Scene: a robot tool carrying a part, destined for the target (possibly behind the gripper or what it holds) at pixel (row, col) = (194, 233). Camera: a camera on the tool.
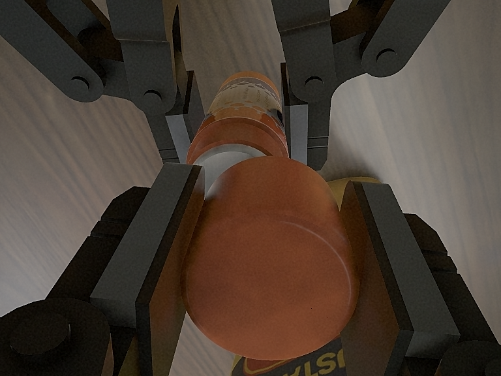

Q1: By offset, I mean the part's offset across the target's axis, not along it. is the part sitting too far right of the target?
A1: yes
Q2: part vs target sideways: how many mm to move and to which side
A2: 8.3 mm, left
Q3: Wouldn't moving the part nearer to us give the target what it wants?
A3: No
